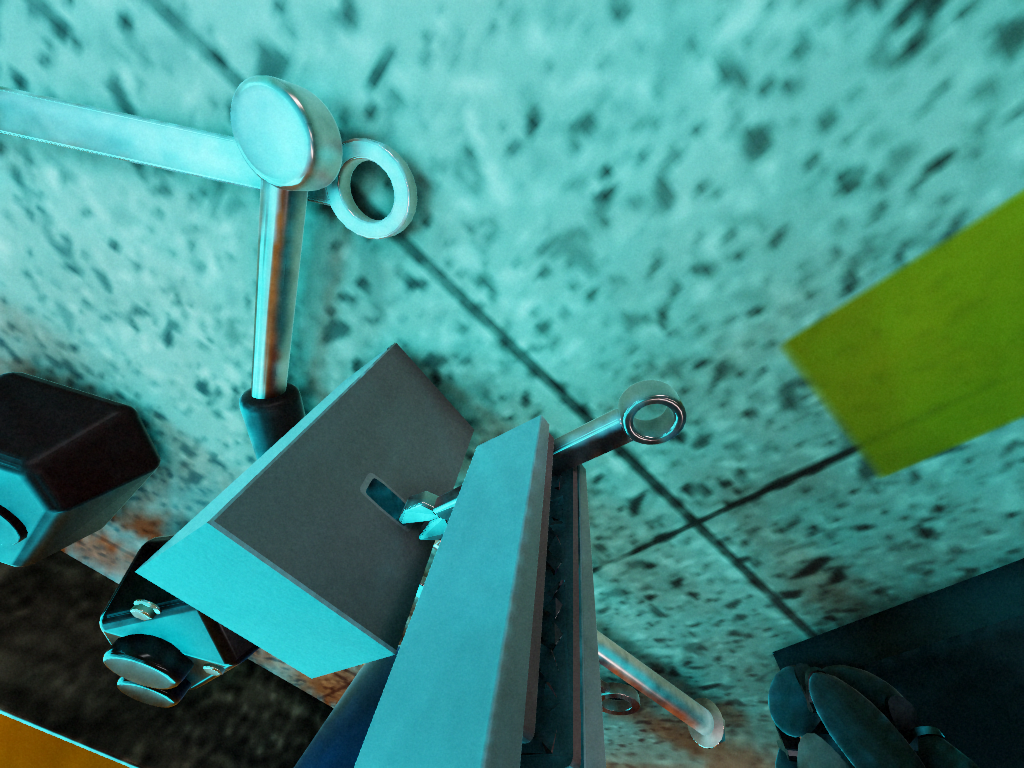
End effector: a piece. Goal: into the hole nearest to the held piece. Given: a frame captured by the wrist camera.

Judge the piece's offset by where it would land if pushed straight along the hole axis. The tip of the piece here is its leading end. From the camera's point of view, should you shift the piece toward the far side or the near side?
The near side

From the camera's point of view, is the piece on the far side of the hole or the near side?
The far side

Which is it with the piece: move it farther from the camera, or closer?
Move it closer to the camera, 3.3 mm.

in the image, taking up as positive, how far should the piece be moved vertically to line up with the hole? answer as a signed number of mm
+8.5 mm

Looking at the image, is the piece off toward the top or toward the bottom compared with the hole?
It's off toward the bottom of the image.

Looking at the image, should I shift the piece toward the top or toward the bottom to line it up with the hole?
Shift it toward the top of the image.
